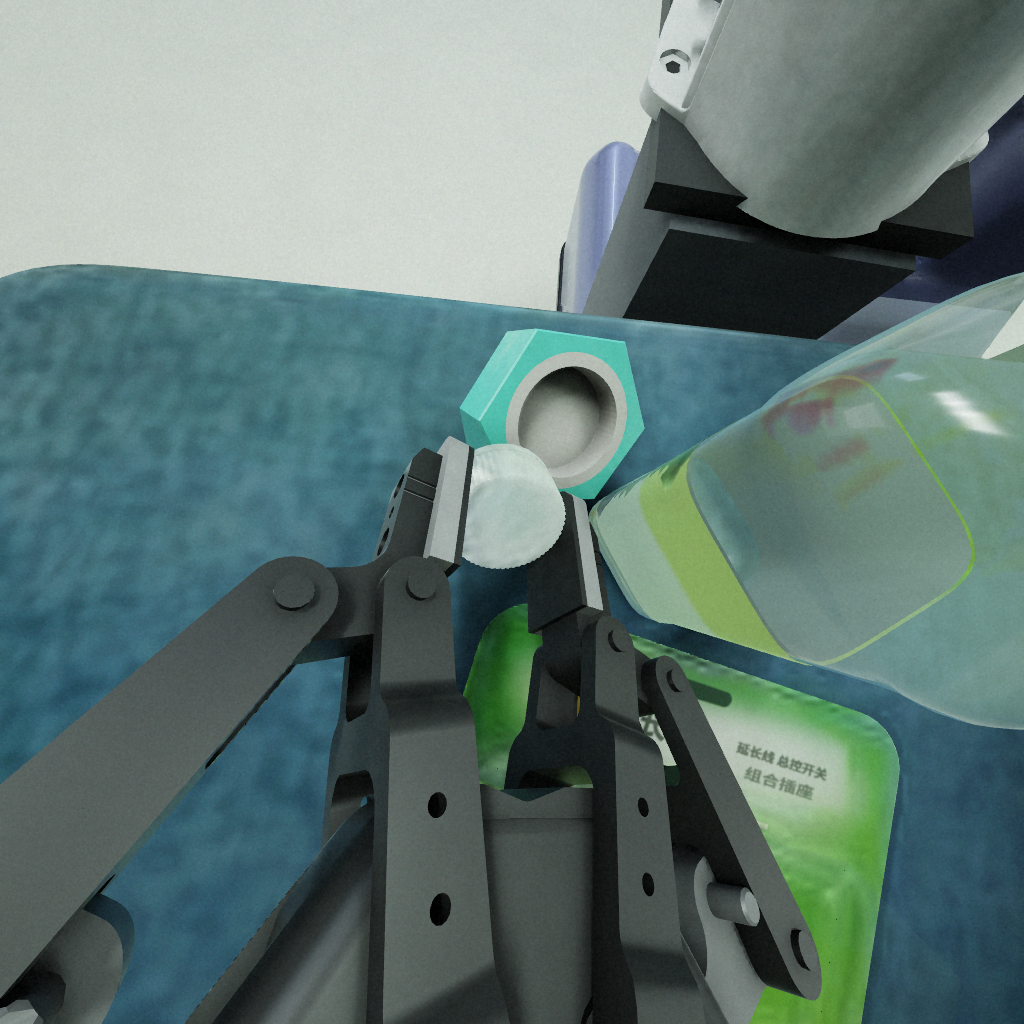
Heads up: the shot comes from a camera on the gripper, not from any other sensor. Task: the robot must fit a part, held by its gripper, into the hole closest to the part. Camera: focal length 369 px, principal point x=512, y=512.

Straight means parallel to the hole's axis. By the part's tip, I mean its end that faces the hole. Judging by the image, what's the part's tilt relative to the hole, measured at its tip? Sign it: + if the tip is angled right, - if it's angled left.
9°
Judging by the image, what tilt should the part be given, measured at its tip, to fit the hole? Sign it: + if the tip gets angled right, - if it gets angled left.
-9°
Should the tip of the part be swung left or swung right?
It should be swung left.
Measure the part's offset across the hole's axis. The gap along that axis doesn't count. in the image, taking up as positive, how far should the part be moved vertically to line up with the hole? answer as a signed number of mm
+17.4 mm
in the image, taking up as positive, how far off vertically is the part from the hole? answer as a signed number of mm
-17.4 mm
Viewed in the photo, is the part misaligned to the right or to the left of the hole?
Left
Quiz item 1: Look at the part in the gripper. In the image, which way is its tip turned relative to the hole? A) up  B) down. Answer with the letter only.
A
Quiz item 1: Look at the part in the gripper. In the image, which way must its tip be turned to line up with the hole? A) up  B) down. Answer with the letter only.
B
